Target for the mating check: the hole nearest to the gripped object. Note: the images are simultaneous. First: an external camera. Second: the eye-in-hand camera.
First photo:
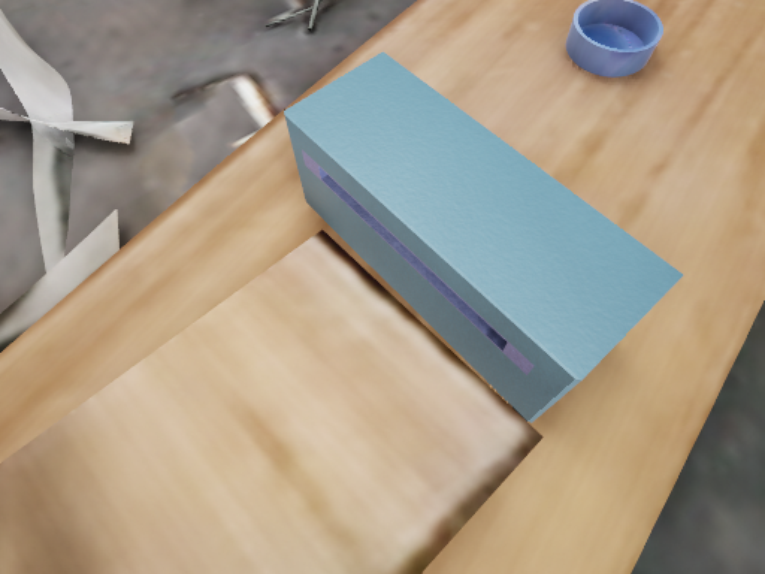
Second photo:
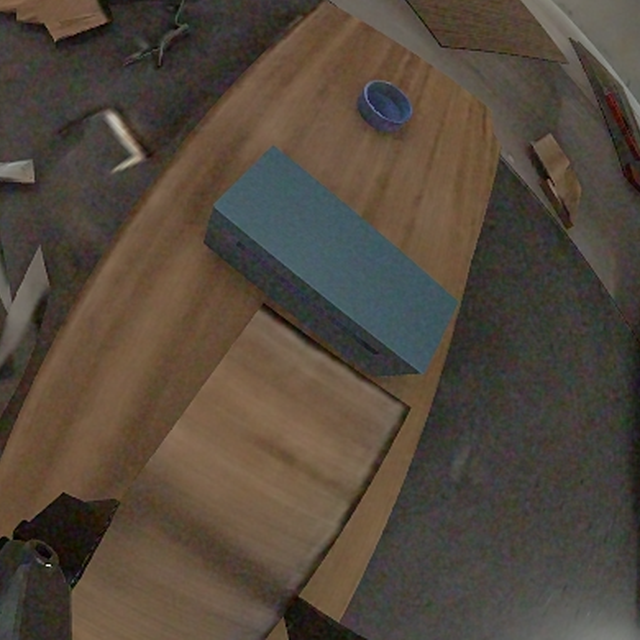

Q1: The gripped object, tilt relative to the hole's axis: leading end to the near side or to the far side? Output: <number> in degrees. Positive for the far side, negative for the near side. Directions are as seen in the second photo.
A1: 1

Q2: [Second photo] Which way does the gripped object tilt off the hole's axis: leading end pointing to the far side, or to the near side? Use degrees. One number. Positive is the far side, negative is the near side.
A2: 1

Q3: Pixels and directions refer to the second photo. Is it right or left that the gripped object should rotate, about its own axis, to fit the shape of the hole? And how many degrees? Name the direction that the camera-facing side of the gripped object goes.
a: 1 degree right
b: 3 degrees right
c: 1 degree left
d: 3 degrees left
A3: b
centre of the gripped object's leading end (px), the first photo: (419, 323)
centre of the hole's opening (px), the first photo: (403, 251)
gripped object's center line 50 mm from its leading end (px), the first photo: (209, 504)
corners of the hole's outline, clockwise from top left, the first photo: (318, 166), (507, 342), (502, 350), (321, 179)
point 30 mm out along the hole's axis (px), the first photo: (302, 329)
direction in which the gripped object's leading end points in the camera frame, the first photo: [0.74, -0.60, 0.32]
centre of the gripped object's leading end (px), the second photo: (339, 359)
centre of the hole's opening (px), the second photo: (308, 301)
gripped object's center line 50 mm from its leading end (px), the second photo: (255, 489)
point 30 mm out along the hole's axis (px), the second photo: (259, 370)
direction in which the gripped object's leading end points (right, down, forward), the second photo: [0.52, -0.71, 0.48]
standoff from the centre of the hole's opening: 0.0127 m
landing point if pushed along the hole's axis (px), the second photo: (358, 329)
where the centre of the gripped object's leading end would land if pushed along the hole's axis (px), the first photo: (463, 286)

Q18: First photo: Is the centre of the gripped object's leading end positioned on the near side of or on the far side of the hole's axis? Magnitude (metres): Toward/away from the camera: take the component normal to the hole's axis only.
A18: near side, 0.0138 m

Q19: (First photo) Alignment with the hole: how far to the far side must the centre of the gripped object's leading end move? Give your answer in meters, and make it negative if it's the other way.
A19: 0.0138
